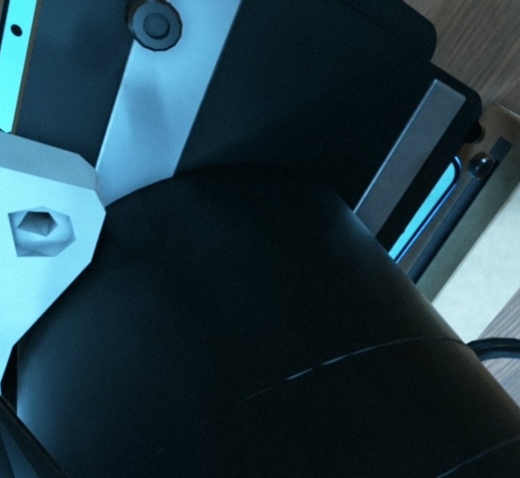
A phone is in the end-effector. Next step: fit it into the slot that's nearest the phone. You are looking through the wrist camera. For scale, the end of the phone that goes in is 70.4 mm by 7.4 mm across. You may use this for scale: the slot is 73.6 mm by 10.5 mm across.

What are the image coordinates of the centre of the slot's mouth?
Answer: (431, 249)
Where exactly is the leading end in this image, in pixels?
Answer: (410, 240)
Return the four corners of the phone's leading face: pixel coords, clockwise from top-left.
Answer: (460, 168), (465, 174), (366, 304), (365, 294)
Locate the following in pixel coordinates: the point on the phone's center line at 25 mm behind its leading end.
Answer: (353, 209)
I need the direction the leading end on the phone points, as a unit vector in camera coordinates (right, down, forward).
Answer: [0.86, 0.45, 0.22]
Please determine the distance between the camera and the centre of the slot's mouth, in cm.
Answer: 15.2 cm
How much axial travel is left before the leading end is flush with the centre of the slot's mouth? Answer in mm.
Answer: 4 mm
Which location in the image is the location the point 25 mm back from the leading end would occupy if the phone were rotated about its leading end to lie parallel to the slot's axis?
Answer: (351, 212)
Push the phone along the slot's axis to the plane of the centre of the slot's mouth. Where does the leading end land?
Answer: (419, 244)
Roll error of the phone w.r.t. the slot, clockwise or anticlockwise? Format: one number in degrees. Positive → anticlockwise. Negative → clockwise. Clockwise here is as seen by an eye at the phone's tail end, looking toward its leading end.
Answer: 0
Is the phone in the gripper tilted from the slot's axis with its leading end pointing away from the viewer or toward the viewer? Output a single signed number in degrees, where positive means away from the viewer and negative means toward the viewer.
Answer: 3
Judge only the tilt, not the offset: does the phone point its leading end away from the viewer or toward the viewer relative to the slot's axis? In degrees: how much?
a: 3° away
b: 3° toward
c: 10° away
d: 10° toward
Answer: a
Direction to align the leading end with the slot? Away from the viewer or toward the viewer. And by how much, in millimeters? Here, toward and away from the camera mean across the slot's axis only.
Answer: 14 mm toward
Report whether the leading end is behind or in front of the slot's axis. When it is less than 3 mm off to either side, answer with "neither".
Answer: behind
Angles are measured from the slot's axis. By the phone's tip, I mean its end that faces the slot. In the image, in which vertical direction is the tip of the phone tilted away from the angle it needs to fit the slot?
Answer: Down
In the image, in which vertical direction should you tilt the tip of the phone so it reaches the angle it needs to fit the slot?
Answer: Up
